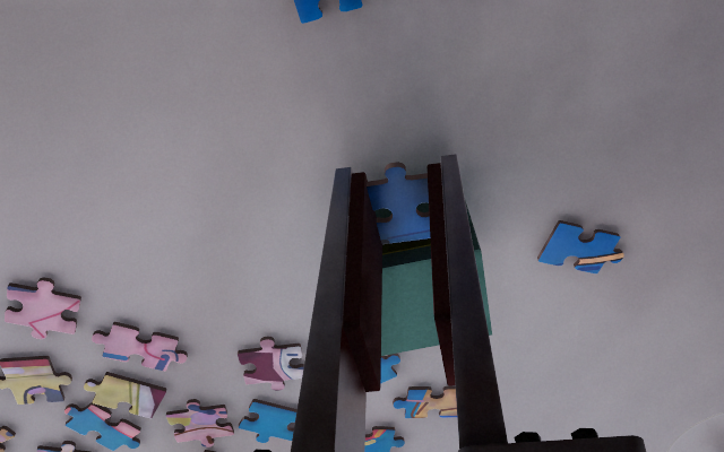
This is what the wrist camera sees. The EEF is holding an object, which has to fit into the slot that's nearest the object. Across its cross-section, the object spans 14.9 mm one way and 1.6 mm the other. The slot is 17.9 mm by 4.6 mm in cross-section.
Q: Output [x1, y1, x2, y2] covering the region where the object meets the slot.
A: [300, 120, 490, 310]
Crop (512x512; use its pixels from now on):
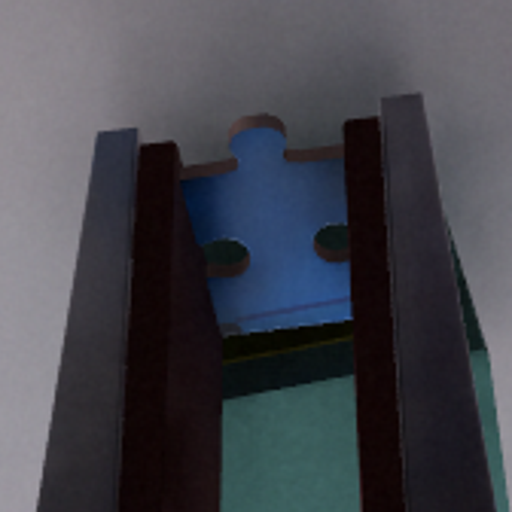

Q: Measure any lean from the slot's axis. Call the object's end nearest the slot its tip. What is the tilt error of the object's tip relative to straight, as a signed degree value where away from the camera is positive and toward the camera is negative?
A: +11°
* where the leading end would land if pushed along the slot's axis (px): (306,361)
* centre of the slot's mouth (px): (292,331)

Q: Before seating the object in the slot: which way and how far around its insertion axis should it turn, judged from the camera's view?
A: counterclockwise 6°

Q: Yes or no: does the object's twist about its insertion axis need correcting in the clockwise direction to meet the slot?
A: No
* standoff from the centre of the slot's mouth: 0.0048 m
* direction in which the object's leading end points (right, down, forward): [0.19, 0.64, 0.75]
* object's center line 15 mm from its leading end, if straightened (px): (270,182)
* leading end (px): (298,320)

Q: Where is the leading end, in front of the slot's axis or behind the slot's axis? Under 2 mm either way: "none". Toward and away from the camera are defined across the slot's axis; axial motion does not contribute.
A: in front
